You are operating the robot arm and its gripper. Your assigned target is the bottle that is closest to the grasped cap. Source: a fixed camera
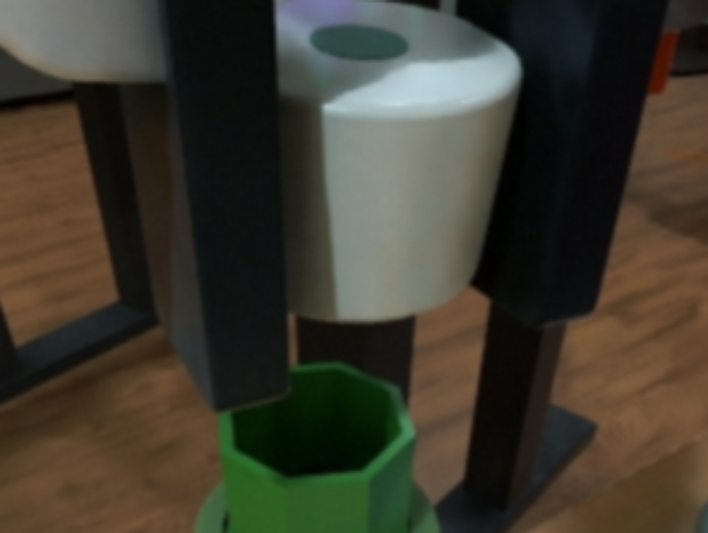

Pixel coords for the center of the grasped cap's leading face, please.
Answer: (342,244)

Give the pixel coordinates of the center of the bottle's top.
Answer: (314,418)

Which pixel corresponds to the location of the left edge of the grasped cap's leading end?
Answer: (206,237)

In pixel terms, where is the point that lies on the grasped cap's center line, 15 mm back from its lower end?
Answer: (353,105)

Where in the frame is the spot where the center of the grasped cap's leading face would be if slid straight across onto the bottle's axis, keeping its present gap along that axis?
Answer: (310,272)

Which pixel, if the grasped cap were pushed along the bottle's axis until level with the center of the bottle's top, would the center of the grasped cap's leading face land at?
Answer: (341,386)

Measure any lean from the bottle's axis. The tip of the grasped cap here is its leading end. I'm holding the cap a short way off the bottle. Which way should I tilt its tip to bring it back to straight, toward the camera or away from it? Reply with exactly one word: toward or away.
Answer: toward

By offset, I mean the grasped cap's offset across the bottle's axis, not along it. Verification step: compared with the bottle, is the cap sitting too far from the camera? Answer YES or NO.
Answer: YES

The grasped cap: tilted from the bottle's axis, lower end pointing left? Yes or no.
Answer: Yes
